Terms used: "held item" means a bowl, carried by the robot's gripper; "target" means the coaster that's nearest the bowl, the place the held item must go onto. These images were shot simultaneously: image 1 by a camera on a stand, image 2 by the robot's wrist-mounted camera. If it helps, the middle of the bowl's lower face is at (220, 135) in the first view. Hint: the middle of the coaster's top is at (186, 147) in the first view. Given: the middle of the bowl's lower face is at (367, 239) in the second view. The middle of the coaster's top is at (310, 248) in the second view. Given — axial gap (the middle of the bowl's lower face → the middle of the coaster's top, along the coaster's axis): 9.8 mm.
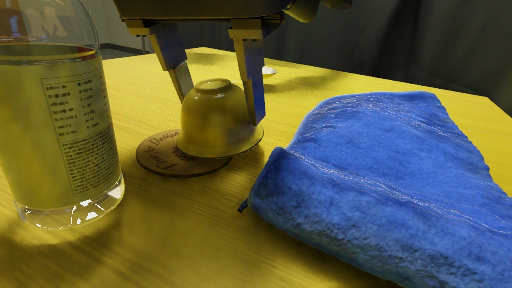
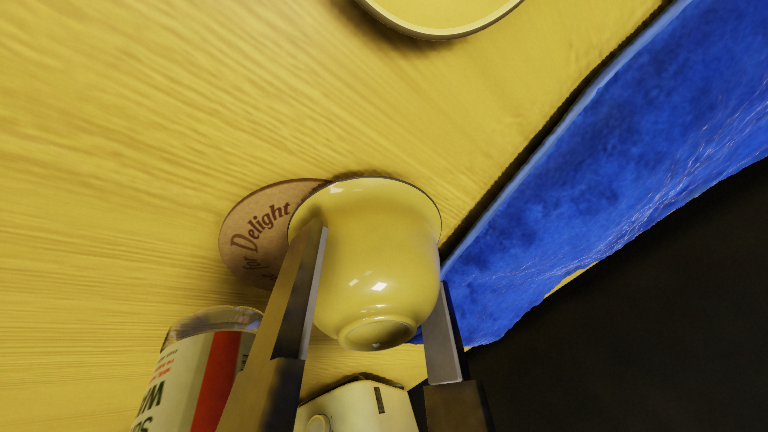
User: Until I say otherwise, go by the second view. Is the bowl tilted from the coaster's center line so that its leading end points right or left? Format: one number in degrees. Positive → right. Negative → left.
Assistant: +9
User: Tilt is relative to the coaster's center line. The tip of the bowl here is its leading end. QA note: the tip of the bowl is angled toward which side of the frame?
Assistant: Right
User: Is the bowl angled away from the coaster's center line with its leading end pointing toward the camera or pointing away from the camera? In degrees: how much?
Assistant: 1 deg toward
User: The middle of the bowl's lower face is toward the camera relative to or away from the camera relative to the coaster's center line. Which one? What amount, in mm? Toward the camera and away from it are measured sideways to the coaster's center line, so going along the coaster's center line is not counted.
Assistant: 6.5 mm toward
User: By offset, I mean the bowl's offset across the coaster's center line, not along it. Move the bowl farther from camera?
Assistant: Yes
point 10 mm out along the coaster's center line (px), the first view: (186, 138)
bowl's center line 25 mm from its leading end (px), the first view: (217, 113)
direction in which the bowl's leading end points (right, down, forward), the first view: [0.06, 0.86, 0.51]
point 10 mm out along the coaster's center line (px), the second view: (311, 260)
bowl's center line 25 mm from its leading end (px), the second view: (371, 275)
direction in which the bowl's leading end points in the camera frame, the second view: [-0.14, -0.66, 0.74]
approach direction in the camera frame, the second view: [-0.29, -0.62, 0.73]
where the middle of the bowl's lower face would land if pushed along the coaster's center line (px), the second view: (363, 229)
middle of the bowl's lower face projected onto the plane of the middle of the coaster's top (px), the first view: (220, 143)
